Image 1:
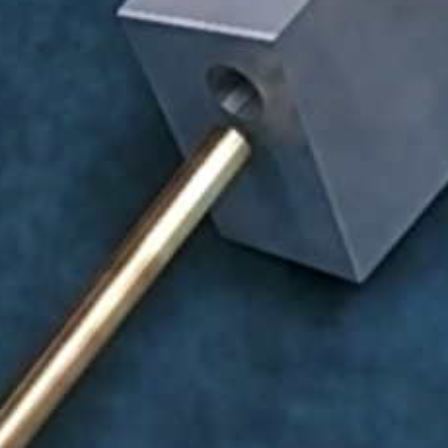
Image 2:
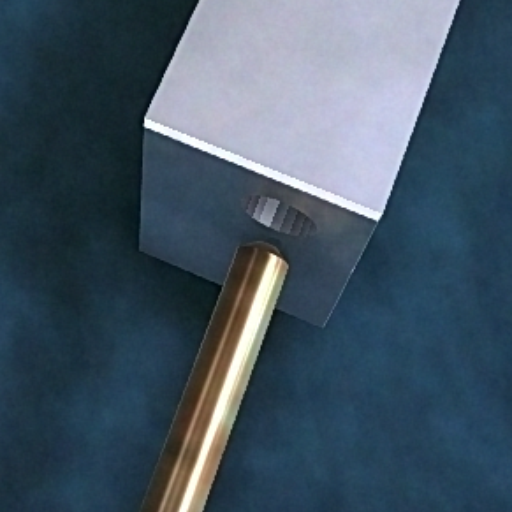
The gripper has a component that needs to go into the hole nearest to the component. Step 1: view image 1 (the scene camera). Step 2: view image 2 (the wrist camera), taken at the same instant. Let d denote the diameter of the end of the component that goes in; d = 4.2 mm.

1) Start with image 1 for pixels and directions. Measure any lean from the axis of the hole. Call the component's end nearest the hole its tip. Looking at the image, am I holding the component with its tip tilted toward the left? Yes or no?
Yes
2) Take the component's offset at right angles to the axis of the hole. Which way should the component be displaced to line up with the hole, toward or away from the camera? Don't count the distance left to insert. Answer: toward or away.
toward
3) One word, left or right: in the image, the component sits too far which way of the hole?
right
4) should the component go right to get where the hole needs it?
no
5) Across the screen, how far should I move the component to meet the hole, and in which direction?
2.5 mm to the left
